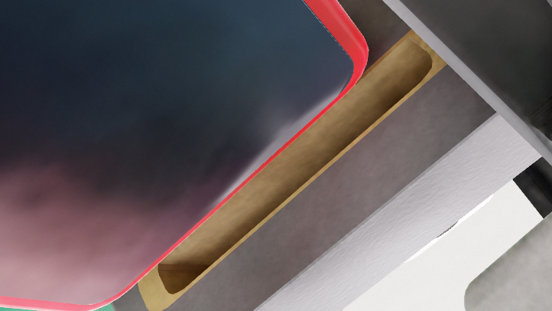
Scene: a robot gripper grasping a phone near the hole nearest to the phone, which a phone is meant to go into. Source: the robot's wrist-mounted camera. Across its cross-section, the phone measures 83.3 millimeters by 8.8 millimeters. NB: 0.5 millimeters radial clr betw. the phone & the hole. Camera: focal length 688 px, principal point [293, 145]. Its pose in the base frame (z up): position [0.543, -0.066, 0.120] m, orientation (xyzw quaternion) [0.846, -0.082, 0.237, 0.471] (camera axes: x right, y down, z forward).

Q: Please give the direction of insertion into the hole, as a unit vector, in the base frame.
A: [0.67, -0.74, 0.00]
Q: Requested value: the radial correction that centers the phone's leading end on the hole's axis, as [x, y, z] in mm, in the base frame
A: [4.9, 4.4, 1.8]
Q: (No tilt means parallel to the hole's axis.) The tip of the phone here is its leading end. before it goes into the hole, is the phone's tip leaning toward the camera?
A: no
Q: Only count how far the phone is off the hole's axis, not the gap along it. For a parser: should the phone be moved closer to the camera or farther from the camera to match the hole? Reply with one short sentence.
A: It should be moved closer to the camera.
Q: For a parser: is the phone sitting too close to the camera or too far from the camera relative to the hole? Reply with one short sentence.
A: It is too far from the camera.
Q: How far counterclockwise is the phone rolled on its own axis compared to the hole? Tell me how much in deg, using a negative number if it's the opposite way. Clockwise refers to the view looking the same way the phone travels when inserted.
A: 5.5
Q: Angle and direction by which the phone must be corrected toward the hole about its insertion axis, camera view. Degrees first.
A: 5.5° clockwise
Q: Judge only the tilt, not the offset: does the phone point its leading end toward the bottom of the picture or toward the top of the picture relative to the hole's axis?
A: Down
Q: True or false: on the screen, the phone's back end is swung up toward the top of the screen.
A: True
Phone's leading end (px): [228, 182]
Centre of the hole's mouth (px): [282, 176]
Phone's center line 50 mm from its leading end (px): [71, 107]
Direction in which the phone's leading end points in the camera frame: [0.39, 0.28, 0.88]
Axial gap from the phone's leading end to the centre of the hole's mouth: 12 mm
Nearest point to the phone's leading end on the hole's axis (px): [252, 170]
